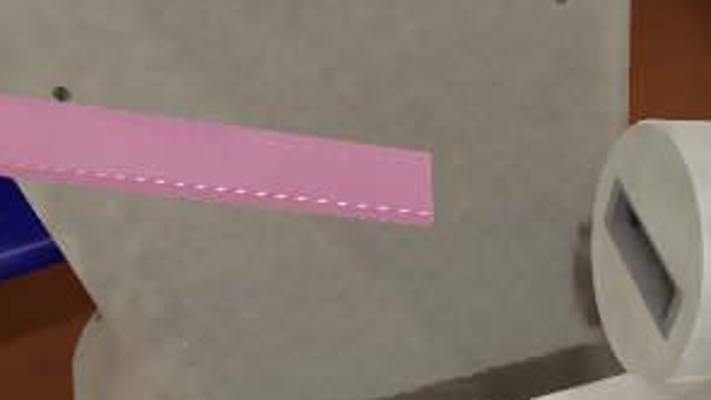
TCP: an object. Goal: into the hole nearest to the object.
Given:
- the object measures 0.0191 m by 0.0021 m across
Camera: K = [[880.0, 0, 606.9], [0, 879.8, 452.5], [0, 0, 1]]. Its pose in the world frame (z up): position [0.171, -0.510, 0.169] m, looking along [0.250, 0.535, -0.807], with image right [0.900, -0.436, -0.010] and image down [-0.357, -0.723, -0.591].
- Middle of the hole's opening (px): (640, 256)
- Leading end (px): (432, 188)
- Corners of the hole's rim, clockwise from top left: (620, 186), (677, 290), (661, 329), (608, 226)
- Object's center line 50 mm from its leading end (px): (49, 139)
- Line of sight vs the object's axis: 88°
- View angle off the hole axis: 64°
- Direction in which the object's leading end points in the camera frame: [0.97, 0.06, 0.24]
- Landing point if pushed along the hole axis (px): (628, 187)
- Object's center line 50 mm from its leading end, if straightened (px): (35, 189)
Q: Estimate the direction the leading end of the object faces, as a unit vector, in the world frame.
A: [0.91, -0.33, -0.24]
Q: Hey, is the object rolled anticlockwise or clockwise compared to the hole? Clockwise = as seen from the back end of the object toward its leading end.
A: Anticlockwise
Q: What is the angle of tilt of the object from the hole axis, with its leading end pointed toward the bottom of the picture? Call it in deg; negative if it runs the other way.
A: 8
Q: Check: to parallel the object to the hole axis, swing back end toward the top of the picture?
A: No
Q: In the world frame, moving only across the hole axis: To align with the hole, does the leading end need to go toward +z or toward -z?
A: -z
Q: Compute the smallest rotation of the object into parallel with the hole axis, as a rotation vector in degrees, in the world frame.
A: [3, 0, 13]
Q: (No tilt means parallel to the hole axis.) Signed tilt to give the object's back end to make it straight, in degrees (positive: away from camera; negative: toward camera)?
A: -11°
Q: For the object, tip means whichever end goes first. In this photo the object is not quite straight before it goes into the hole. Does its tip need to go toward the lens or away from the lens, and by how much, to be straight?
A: Away from the lens, 11°
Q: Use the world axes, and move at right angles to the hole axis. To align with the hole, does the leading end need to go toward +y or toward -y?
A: -y
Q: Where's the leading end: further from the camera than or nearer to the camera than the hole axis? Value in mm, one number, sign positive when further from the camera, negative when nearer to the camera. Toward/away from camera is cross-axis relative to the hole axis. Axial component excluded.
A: 4
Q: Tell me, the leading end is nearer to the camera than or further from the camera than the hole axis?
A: Further
